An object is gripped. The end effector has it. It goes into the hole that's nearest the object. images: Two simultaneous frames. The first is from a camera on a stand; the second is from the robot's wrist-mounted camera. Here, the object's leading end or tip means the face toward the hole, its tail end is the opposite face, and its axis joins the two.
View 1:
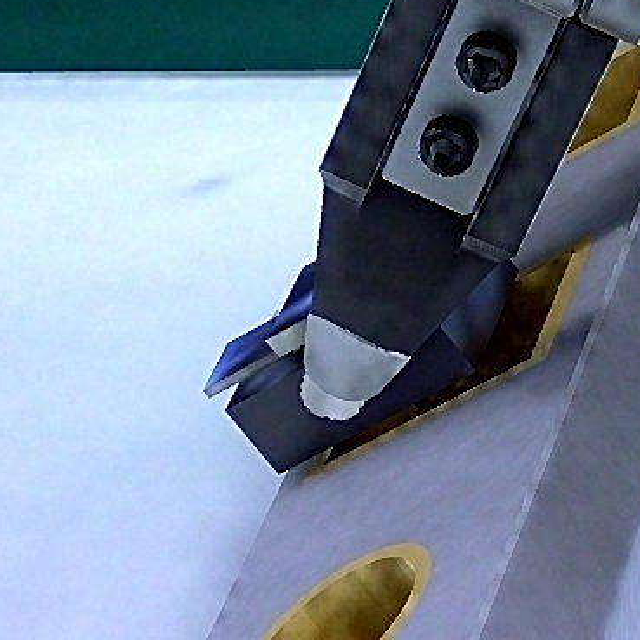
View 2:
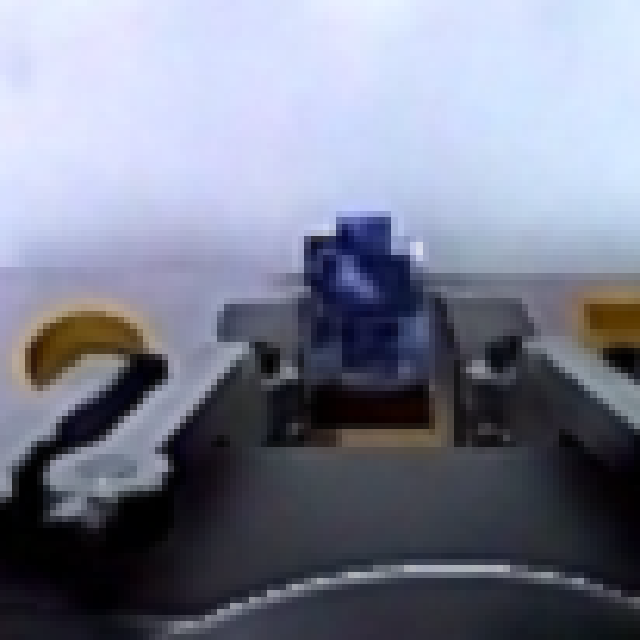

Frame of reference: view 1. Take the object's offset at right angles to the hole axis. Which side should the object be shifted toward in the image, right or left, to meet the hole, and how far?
Right, 4.9 mm
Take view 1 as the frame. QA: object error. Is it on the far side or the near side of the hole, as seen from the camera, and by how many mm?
Far side, 1.6 mm
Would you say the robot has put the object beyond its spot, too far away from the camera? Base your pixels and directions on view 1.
Yes
